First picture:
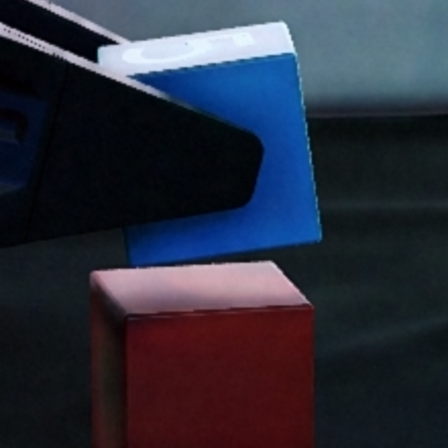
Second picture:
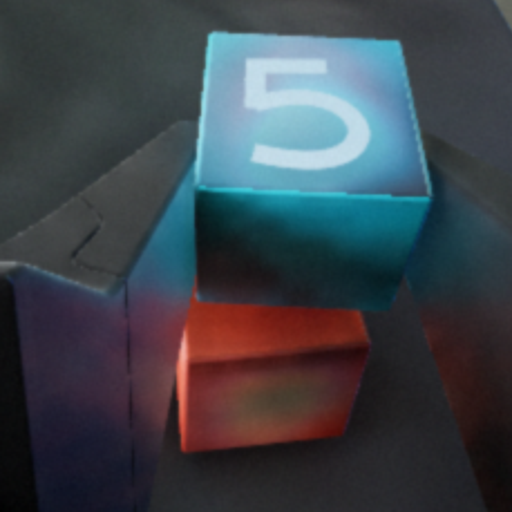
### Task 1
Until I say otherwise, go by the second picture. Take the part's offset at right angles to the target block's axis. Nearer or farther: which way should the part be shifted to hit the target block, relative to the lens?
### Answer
Nearer
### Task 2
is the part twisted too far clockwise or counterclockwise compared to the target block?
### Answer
clockwise
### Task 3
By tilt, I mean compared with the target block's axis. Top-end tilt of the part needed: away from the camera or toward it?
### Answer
The top end needs tilting 8° away from the camera.
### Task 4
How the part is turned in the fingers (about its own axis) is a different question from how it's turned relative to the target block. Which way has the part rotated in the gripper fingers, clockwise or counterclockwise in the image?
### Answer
Clockwise
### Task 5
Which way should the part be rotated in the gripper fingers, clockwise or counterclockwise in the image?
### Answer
Counterclockwise
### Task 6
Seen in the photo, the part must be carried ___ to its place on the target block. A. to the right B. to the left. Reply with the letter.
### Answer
B
